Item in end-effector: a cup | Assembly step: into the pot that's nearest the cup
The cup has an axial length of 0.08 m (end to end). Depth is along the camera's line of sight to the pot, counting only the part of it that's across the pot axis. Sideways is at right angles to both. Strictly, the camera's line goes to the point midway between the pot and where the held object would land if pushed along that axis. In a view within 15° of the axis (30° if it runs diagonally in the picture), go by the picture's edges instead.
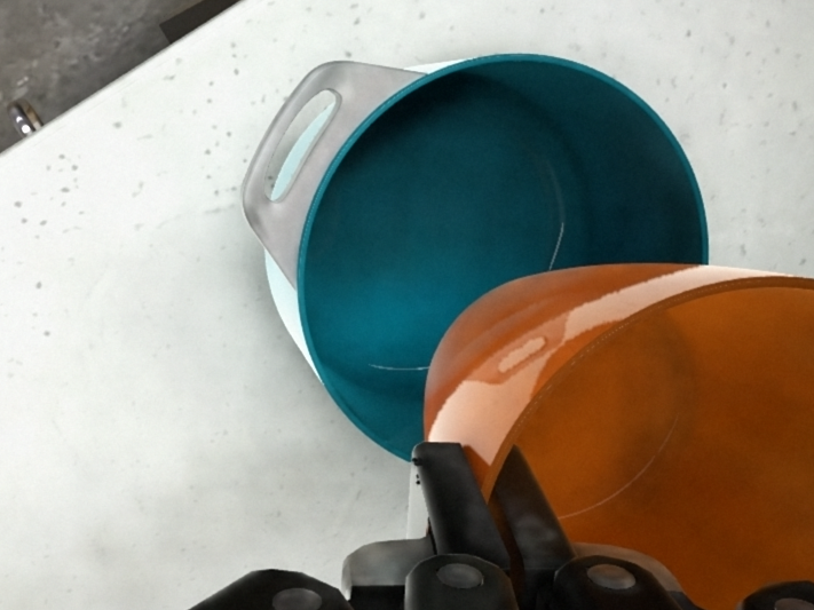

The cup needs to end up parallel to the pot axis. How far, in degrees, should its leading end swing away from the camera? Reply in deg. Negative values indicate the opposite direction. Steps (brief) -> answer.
Leading end at [541, 391]
50 mm back along its center line: [648, 479]
If it were straight, that would be at [659, 471]
The difference has a component of 5.5 px nearer to the camera
At about 5.43 px/mm, that's 5.5 / 5.43 = 1.0 mm
Its tail end leans asin(1.0 / 50) = 1° that way, so its leading end points further from the camera
Answer: -1

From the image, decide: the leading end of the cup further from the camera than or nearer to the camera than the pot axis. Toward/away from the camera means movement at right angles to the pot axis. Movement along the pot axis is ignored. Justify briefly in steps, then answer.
Leading end at [541, 391], pot at [509, 276]
Gap along the axis ≈ 71.4 mm
Pushed straight in, it lands at [436, 320]
Its miss has a component of 40.7 px nearer to the camera
Scale that way ≈ 3.56 px/mm
Offset = 40.7 / 3.56 = 11.4 mm
Answer: Nearer

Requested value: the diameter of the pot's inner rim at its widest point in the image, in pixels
421 px

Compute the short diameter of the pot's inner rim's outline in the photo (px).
386 px

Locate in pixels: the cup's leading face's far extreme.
[636, 443]

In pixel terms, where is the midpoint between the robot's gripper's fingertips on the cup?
[457, 504]

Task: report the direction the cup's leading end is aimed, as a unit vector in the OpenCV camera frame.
[-0.13, -0.26, 0.96]

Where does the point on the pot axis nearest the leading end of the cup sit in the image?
[634, 334]
